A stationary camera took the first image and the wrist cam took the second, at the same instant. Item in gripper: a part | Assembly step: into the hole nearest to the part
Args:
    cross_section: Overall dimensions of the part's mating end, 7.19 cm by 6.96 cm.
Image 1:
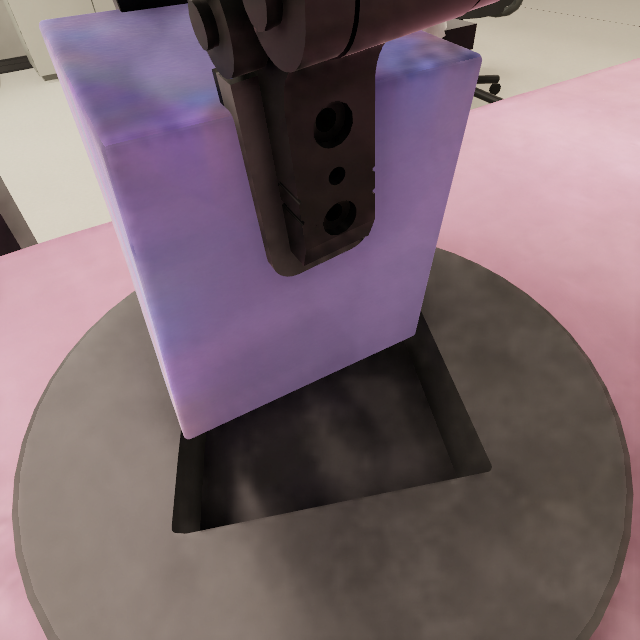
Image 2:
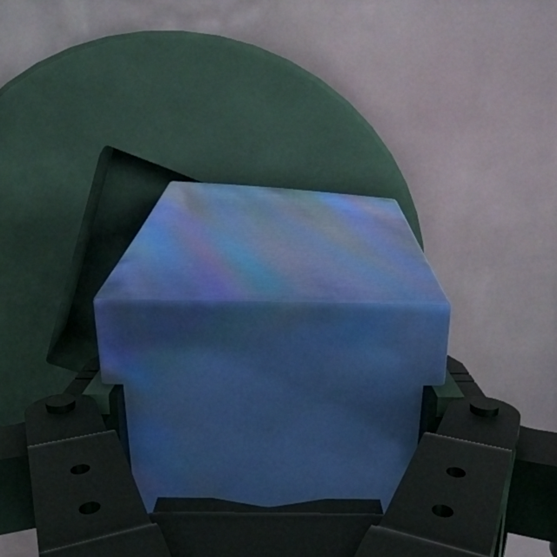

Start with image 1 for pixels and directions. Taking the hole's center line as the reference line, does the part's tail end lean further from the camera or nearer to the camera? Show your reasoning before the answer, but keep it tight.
If it were straight, the part would be seen about 49° from end-on
It's seen about 45° from end-on
Its tail end leans 49 - 45 = 4° nearer to the camera, so its leading end points further from the camera
So: nearer
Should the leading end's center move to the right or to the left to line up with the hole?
right
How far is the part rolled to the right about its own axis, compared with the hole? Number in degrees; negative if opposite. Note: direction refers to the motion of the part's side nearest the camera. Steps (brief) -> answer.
Across its leading end, its midline runs from [153, 348] to [362, 273]
Matched to the hole, that would run from [150, 320] to [375, 296]
So it's rolled about 19° to the right
So: 19
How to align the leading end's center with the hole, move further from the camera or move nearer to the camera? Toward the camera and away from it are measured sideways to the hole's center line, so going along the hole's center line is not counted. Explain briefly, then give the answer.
Image 1: leading end at [265, 307], hole at [317, 382]
Image 2: leading end at [280, 298], hole at [180, 296]
Let g be the gap along the axis, d the offset away from image 1's camera, and s the offset to the right in image 1
s ≈ -12.5 mm
In image 1 it looks 24.8 mm out along the axis: 0.62 g + 0.78 d + 0.06 s = 24.8
In image 2 it looks 30.5 mm across the axis (right is positive): 0.99 d - 0.14 s = 30.5
Solving: g = 4.7 mm, d = 29.0 mm
So: nearer
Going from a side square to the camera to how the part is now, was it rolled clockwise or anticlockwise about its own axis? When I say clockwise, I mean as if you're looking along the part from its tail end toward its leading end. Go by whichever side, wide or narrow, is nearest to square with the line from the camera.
anticlockwise
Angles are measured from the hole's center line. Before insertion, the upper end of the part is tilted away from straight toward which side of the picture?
Right
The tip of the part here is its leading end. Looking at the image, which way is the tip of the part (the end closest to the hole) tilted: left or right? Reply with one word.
left
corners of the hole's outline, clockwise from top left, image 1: [190, 313], [409, 285], [499, 480], [171, 534]
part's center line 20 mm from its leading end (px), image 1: [259, 259]
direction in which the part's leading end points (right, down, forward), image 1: [0.00, 0.68, 0.73]
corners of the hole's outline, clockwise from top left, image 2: [104, 144], [331, 230], [244, 424], [37, 360]
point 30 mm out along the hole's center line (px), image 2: [171, 338]
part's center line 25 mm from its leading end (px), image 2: [279, 333]
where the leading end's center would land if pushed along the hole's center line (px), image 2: [279, 293]
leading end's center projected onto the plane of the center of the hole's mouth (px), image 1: [267, 318]
